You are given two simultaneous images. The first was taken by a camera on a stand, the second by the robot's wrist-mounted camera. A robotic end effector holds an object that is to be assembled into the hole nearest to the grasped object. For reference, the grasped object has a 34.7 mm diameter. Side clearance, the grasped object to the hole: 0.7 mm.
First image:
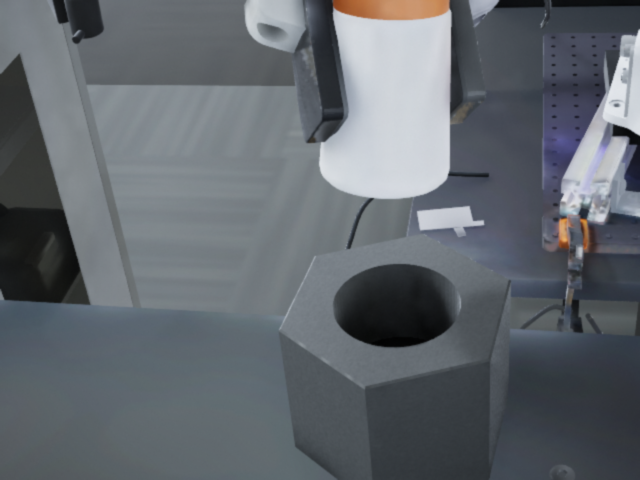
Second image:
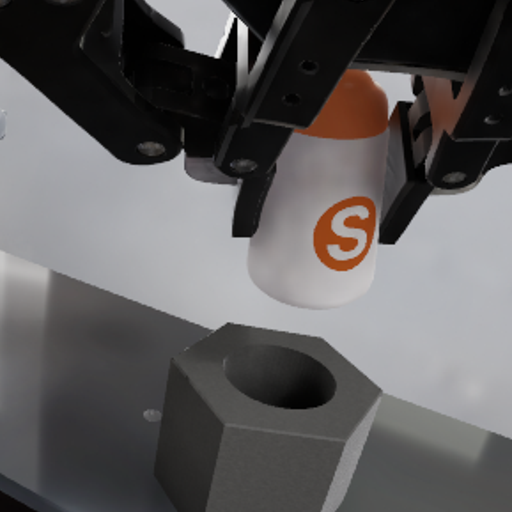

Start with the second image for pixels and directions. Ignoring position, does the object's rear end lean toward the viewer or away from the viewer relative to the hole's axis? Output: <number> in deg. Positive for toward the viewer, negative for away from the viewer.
12

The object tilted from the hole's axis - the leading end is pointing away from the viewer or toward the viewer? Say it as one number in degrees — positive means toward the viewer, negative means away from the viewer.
-12

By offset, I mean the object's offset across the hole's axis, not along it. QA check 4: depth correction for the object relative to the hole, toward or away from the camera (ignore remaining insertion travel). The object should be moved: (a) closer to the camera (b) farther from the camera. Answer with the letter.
b

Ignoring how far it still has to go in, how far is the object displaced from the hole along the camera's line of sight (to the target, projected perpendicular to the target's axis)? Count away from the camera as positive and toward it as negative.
-8.4 mm

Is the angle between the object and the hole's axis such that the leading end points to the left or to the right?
right

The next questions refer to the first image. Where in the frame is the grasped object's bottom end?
x=383, y=177

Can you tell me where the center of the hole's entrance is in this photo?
x=396, y=303

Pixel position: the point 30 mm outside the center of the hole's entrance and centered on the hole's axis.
x=391, y=218

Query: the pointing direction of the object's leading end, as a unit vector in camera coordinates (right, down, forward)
[-0.01, 0.90, 0.43]

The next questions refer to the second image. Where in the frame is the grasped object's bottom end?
x=309, y=276

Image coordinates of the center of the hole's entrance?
x=280, y=374

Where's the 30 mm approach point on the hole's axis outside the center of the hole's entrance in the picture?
x=302, y=288

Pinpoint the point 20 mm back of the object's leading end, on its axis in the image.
x=316, y=212

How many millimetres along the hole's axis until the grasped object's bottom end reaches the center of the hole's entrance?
37.4 mm

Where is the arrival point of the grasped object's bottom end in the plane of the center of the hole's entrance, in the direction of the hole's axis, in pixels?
x=280, y=389

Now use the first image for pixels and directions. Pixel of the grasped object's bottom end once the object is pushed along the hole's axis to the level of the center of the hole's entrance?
x=390, y=285

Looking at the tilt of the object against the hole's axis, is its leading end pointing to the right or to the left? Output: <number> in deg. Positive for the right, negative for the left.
-5

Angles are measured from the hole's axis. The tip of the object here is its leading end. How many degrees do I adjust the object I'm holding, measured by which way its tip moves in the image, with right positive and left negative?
5°
